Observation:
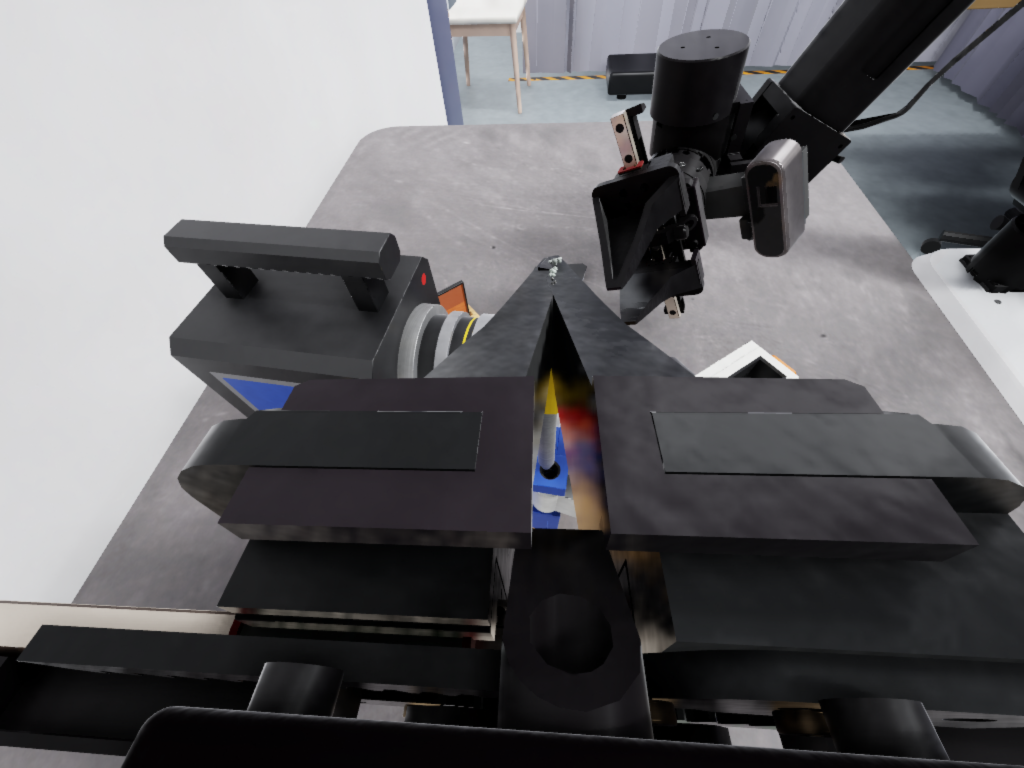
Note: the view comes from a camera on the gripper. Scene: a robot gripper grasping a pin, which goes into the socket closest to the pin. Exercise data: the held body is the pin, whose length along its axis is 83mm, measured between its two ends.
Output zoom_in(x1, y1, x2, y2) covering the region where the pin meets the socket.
zoom_in(500, 420, 600, 520)
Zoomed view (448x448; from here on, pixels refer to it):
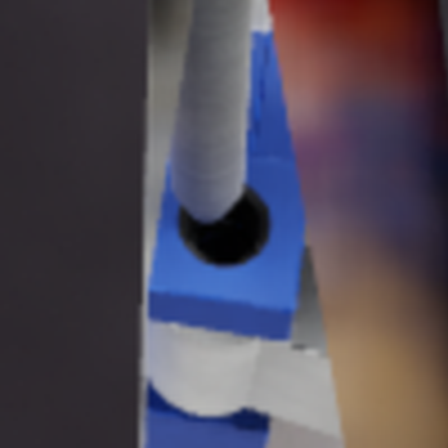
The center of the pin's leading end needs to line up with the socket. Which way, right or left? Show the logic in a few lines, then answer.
Lower end at x=206, y=203, socket at x=224, y=222
Gap along the axis ≈ 5.3 mm
Pushed straight in, it lands at x=205, y=224
Its miss has a component of 18.3 px left
Scale that way ≈ 10.06 px/mm
Offset = 18.3 / 10.06 = 1.8 mm
Answer: right
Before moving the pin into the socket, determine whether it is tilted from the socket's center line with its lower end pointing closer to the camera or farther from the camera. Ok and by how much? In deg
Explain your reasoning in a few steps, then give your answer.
If it were straight, the pin would be seen about 23° from end-on
It's seen about 26° from end-on
Its top leans 26 - 23 = 3° farther from the camera, so its lower end points closer to the camera
Answer: closer, 3°
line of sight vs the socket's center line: 22°
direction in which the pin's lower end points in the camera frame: [0.06, 0.61, 0.79]
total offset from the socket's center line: 1.9 mm
